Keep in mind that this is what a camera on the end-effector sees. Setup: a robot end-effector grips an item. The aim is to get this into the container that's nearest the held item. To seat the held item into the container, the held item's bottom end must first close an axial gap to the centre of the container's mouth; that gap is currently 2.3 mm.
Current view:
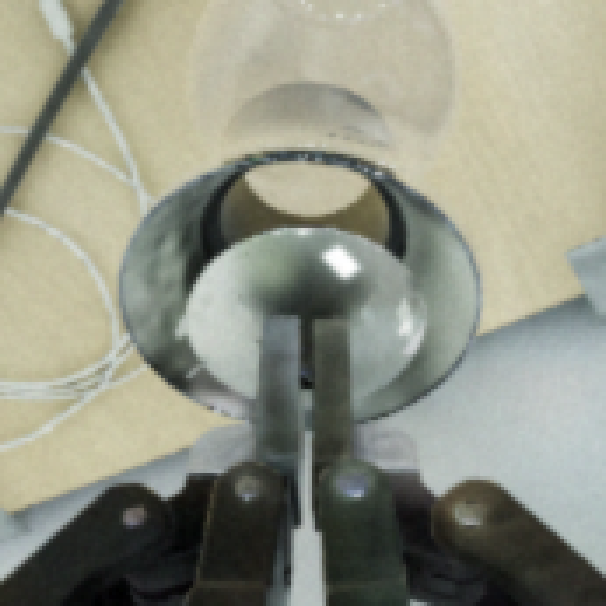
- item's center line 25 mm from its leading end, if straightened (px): (298, 387)
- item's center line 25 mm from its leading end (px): (306, 385)
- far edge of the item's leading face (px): (299, 375)
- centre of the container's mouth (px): (301, 310)

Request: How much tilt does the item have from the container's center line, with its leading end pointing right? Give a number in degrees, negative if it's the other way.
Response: -3.6

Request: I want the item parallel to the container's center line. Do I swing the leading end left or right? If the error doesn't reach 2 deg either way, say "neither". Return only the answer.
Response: right
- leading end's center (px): (305, 303)
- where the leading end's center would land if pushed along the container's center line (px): (306, 296)

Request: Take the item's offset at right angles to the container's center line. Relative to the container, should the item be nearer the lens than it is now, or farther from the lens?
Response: Farther

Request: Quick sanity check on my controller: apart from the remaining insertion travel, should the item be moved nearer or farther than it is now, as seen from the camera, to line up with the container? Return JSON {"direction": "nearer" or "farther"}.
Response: {"direction": "farther"}
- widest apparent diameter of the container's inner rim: 348 px
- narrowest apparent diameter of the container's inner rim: 261 px
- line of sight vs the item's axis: 40.5 deg
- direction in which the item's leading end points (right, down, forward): [0.01, -0.70, 0.72]

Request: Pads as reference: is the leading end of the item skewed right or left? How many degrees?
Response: left, 1.2 deg
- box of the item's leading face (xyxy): [204, 221, 406, 374]
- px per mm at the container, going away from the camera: 3.3
